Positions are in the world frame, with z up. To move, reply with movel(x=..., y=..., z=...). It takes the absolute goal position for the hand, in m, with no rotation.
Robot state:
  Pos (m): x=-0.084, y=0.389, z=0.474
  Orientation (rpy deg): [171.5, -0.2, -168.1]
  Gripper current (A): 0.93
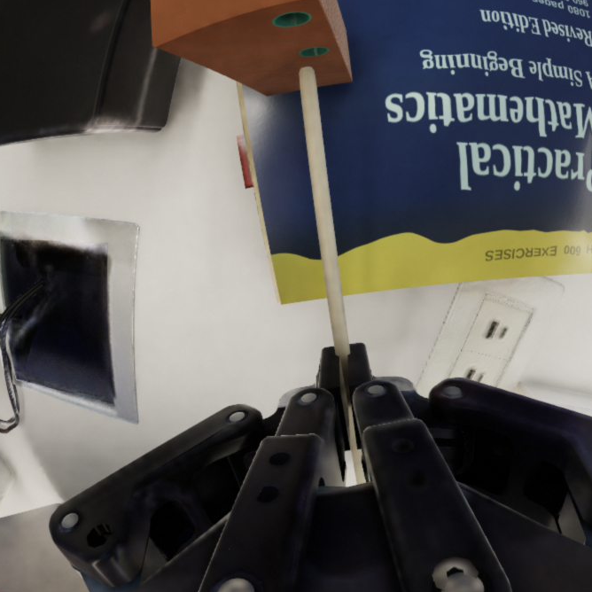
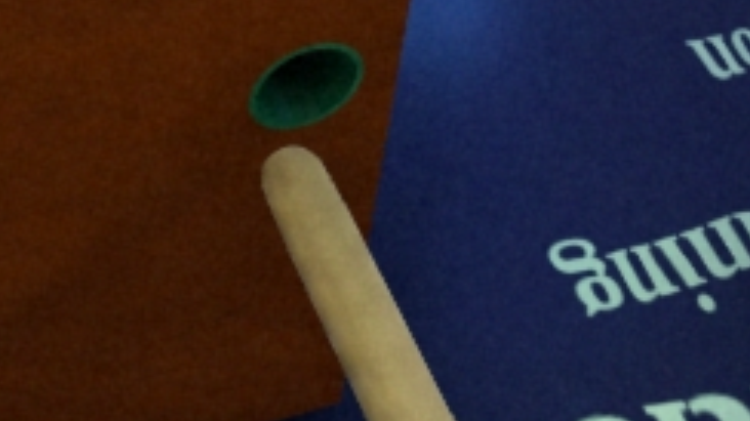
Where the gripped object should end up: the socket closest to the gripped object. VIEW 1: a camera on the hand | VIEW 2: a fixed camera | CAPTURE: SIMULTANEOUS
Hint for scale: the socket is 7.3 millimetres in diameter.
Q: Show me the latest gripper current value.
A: 0.93 A
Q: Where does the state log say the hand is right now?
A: x=-0.084, y=0.389, z=0.474
